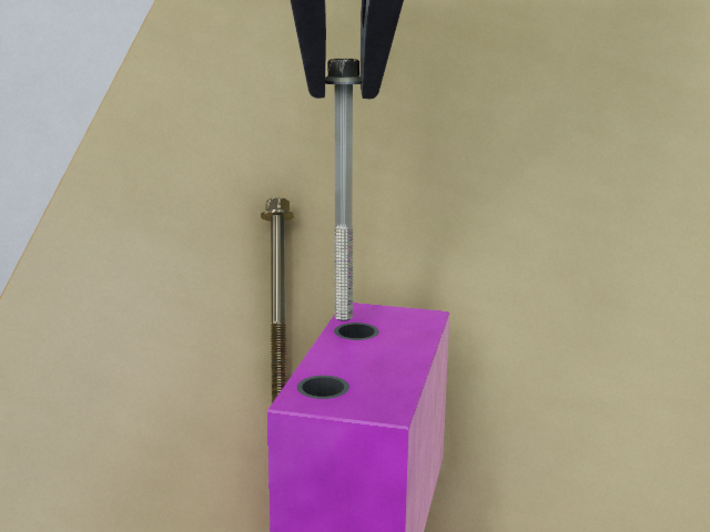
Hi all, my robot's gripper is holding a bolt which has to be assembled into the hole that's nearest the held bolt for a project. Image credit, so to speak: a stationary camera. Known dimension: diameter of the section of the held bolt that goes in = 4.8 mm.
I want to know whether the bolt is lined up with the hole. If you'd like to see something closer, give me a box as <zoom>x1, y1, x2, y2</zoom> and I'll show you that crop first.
<zoom>270, 170, 450, 350</zoom>
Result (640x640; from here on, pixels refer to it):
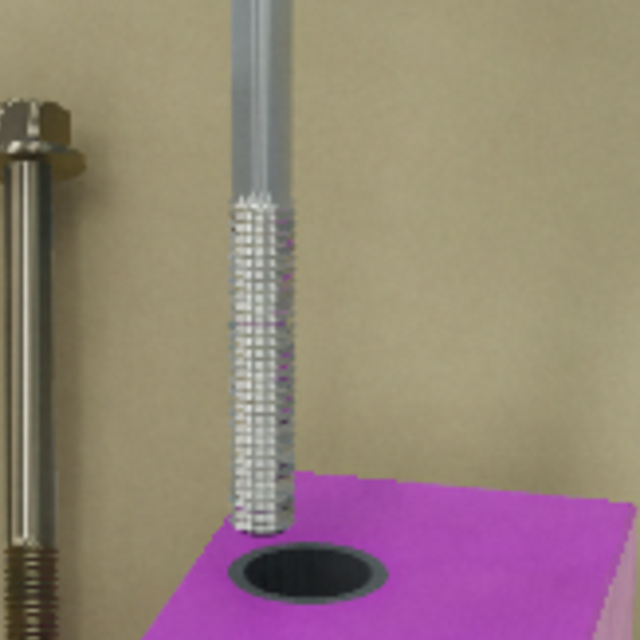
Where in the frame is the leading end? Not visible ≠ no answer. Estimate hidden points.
(262, 529)
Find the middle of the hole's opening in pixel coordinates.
(308, 572)
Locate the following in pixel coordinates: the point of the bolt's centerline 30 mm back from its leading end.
(262, 117)
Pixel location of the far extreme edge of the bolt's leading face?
(262, 517)
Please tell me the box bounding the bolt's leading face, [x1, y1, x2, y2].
[228, 517, 295, 541]
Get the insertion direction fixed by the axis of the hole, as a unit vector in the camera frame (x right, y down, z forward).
[-0.01, 0.95, 0.32]
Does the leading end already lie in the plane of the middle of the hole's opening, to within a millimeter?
no
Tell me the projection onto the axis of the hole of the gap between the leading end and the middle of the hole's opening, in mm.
3.9 mm
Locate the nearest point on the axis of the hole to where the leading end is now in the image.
(308, 522)
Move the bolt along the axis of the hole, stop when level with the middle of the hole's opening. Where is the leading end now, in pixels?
(261, 579)
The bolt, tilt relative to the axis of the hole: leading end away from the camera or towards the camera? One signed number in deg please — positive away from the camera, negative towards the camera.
-1
